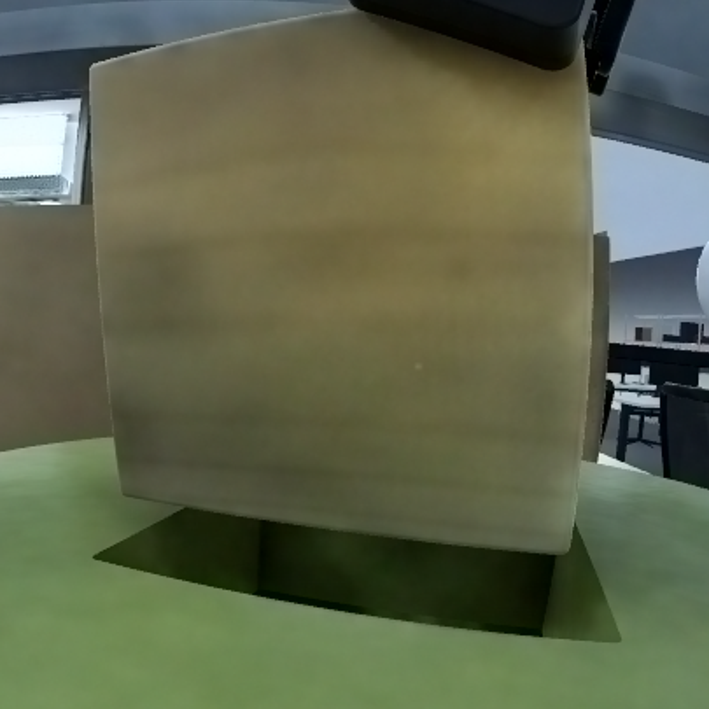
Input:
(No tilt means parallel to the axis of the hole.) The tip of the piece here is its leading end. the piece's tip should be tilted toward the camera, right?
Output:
yes

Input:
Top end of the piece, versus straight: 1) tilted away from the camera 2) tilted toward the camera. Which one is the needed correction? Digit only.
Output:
1

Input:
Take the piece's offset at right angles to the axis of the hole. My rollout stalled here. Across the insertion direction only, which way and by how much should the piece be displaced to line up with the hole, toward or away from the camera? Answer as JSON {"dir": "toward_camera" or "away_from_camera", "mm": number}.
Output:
{"dir": "toward_camera", "mm": 9.3}

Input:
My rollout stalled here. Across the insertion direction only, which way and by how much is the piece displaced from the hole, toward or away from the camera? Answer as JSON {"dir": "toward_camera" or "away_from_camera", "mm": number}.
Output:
{"dir": "away_from_camera", "mm": 9.3}

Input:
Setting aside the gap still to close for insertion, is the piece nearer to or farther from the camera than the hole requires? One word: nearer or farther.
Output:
farther

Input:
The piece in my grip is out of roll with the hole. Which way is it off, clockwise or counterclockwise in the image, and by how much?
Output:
Clockwise, by 4°.

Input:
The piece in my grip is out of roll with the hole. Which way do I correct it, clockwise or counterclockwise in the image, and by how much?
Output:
Counterclockwise, by 4°.

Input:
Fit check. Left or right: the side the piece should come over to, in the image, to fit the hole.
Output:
Right

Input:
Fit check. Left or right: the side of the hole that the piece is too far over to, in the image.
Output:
Left

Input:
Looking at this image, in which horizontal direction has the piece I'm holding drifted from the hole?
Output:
To the left.

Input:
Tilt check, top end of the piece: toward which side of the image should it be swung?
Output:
Right
